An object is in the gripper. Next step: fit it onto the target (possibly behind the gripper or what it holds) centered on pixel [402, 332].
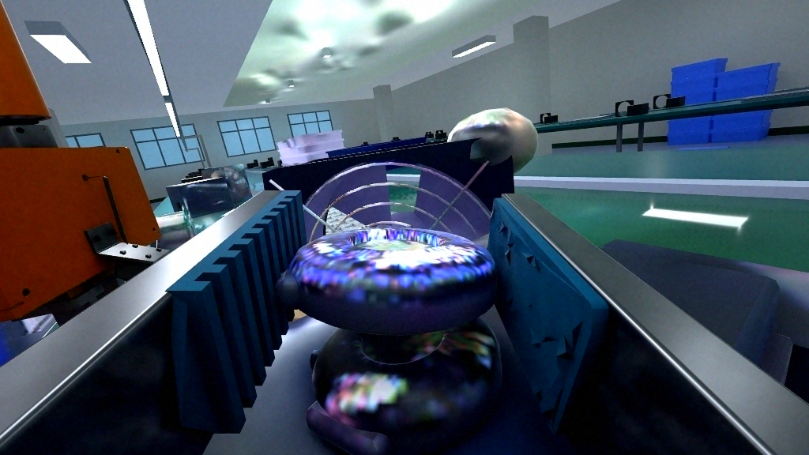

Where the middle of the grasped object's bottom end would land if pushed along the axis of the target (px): (402, 334)
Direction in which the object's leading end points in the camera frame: [-0.02, 0.98, 0.18]
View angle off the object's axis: 69°

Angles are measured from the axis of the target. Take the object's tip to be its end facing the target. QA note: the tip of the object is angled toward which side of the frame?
Left

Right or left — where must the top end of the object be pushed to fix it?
It must be pushed to the left.
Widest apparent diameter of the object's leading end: 205 px
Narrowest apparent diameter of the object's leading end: 80 px
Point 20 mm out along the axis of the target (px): (388, 256)

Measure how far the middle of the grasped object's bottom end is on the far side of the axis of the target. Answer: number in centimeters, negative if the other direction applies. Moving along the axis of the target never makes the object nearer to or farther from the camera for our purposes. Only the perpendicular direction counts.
-0.04
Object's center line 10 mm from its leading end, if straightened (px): (386, 249)
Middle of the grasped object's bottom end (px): (394, 289)

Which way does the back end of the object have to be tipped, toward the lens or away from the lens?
Toward the lens
